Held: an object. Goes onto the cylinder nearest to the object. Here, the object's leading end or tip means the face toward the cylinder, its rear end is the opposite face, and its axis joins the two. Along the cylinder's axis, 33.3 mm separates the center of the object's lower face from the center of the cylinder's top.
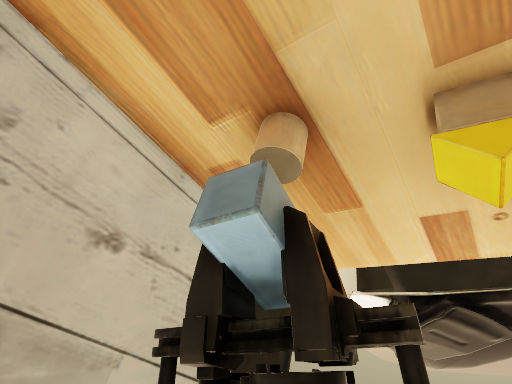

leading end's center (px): [268, 216]
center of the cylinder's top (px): [275, 167]
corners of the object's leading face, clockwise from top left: [207, 176], [266, 155], [321, 250], [269, 260]
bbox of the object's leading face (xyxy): [207, 155, 321, 260]
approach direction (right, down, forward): [0.21, -0.76, 0.61]
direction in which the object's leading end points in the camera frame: [0.14, -0.66, 0.74]
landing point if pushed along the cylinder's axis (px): [280, 164]
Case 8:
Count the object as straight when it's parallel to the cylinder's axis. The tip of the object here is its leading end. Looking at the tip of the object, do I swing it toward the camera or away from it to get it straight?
Toward
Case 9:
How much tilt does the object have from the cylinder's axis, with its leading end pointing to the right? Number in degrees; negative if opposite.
-3
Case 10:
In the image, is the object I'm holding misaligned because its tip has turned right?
No
